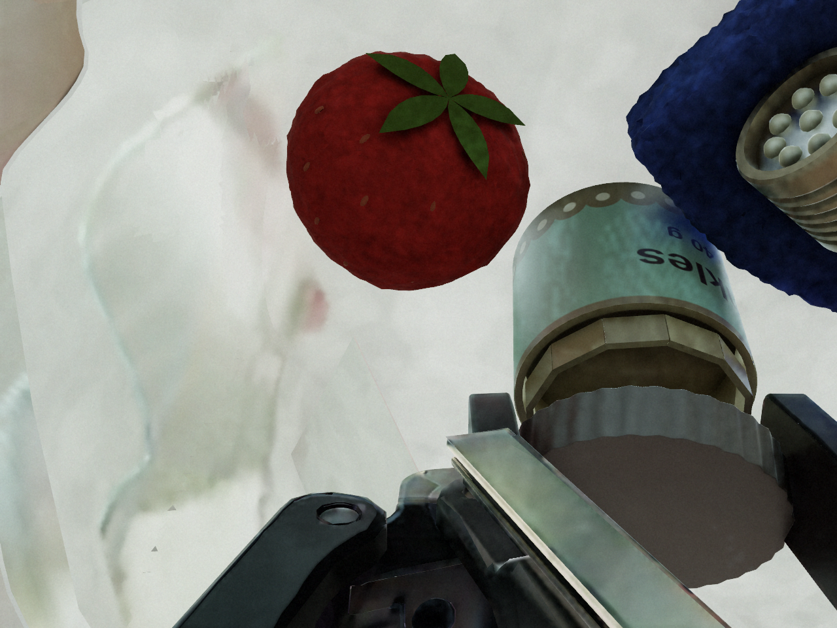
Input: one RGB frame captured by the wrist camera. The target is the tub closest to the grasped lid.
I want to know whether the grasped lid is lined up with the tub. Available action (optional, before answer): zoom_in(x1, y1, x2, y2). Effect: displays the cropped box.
zoom_in(427, 218, 837, 628)
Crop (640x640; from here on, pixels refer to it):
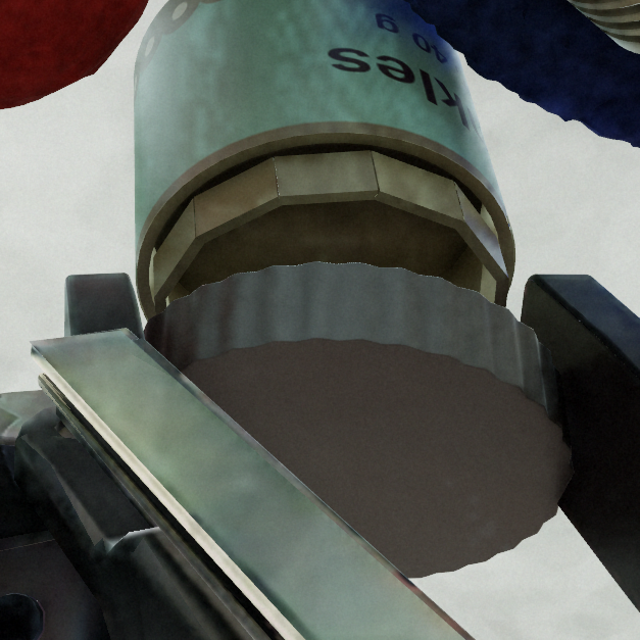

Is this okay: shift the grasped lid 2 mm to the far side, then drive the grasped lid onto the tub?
Not yet. Swing the grasped lid's tail end 6° right and 5° to the near side, pivoting on its leading end. Then make that move, and slide it straight on.

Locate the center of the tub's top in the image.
(328, 322)

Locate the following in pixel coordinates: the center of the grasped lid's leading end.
(333, 398)

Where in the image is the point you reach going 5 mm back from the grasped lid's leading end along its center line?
(334, 436)

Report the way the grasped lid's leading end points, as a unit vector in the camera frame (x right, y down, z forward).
[0.15, -0.72, 0.68]

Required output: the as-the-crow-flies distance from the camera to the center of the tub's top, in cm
18.0 cm

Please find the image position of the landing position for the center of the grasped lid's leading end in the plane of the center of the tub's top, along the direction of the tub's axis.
(321, 311)

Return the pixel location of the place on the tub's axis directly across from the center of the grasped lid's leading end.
(341, 409)
